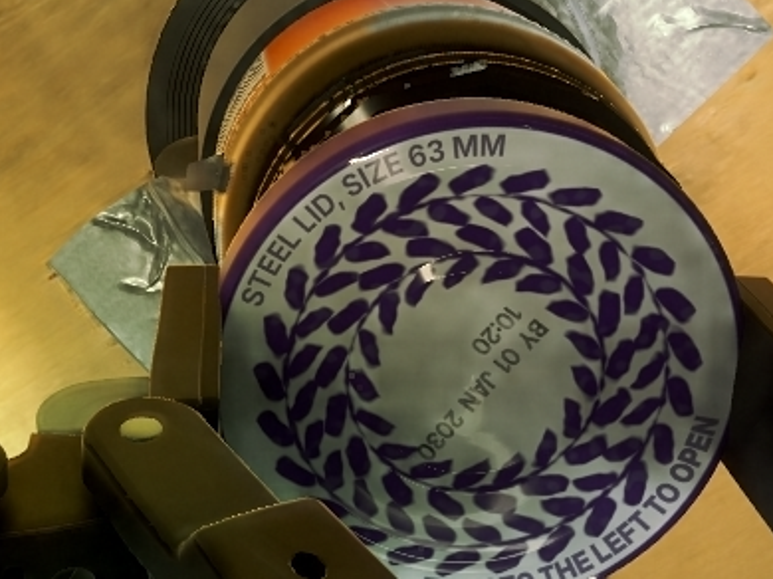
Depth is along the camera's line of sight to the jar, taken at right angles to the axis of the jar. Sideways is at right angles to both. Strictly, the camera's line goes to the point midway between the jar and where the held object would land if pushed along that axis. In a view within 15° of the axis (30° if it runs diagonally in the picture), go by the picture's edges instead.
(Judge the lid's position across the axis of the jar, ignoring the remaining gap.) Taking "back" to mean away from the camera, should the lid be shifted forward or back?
forward
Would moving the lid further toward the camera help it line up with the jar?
Yes
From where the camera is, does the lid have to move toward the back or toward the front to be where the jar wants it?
front
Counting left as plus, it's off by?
5.1 mm
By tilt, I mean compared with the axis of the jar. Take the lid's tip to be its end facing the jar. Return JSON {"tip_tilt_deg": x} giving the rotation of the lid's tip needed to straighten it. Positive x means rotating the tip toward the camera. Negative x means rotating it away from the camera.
{"tip_tilt_deg": -4}
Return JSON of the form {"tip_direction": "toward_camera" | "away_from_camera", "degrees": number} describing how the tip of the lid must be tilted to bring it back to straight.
{"tip_direction": "away_from_camera", "degrees": 4}
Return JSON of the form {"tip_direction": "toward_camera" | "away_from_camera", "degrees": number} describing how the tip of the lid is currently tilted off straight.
{"tip_direction": "toward_camera", "degrees": 4}
